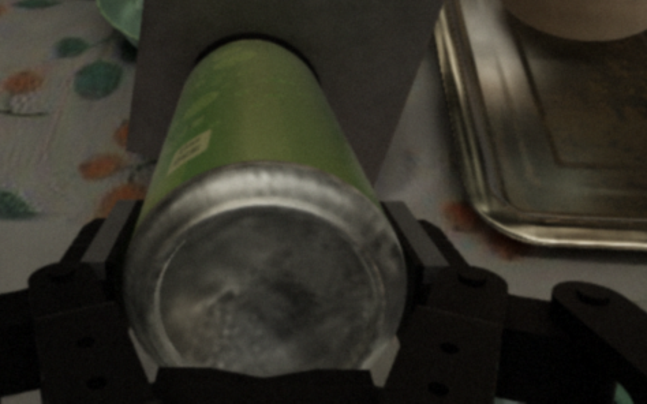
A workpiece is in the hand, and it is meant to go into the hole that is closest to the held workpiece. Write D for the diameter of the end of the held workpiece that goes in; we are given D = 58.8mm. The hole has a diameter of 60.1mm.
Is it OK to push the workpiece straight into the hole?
Not yet. Swing the workpiece's tail end 4° left and 11° to the far side, pivoting on its leading end. Then guide it straight in.
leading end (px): (250, 104)
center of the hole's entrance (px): (252, 98)
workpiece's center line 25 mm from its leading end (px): (251, 121)
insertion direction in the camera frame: [0.12, -0.47, 0.87]
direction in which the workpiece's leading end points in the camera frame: [0.02, -0.32, 0.95]
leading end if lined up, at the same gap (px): (251, 104)
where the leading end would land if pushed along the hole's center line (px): (252, 98)
